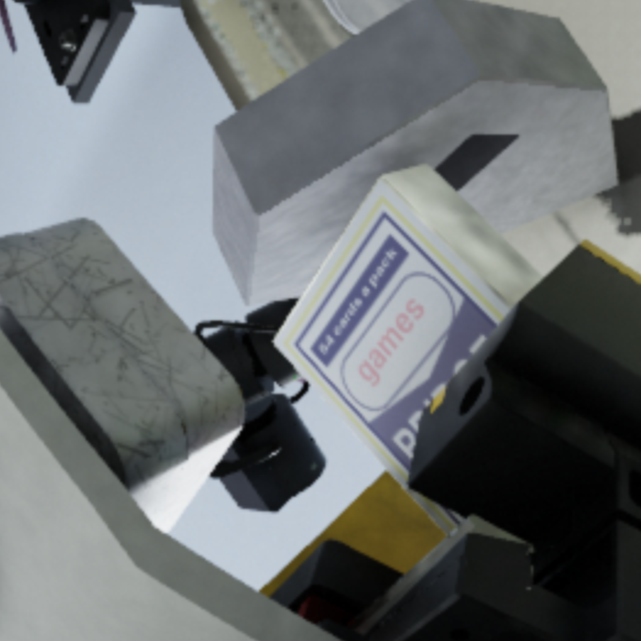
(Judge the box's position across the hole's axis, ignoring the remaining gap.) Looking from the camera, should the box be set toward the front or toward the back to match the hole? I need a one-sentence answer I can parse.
It should be set toward the back.
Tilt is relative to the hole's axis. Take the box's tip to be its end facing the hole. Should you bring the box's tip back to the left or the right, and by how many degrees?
The right, 16°
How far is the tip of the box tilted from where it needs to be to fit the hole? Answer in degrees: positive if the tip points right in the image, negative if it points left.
-16°
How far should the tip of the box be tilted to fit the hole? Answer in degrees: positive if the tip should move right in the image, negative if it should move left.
+16°
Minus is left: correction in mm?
23 mm
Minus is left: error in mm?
-23 mm
